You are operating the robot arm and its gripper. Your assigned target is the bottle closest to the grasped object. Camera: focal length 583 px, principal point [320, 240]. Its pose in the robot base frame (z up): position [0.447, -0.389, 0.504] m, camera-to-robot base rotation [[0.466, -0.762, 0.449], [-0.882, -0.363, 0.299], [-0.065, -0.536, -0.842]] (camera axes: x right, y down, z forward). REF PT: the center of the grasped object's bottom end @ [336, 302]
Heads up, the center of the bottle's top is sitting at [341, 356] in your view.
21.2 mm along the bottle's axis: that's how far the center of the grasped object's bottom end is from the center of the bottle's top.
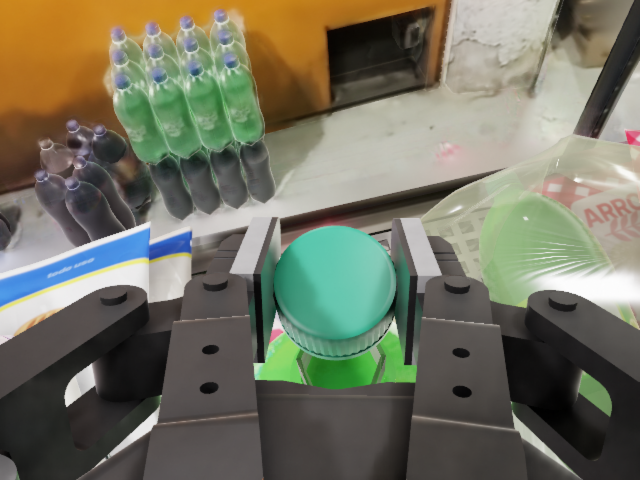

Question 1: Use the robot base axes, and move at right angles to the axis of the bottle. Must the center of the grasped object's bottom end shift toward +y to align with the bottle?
No

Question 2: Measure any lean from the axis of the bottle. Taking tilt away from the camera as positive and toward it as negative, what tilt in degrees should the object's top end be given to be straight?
+6°

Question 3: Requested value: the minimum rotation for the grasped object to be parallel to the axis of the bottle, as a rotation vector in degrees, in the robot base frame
[-4, 5, 0]

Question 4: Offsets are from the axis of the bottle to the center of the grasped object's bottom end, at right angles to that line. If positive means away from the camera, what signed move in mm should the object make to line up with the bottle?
-7.1 mm

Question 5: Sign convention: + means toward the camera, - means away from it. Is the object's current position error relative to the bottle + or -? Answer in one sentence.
The error is -.

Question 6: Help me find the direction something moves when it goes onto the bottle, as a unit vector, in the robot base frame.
[0.00, 0.00, -1.00]

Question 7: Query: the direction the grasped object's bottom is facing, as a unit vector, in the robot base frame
[0.09, 0.07, -0.99]
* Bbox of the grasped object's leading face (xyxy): [277, 249, 395, 360]
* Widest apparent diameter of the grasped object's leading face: 118 px
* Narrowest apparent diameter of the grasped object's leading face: 111 px
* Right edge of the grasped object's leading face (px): [395, 296]
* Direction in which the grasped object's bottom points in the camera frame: [0.05, 0.44, 0.90]
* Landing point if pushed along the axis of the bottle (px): [339, 334]
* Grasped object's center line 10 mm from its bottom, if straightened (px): [334, 284]
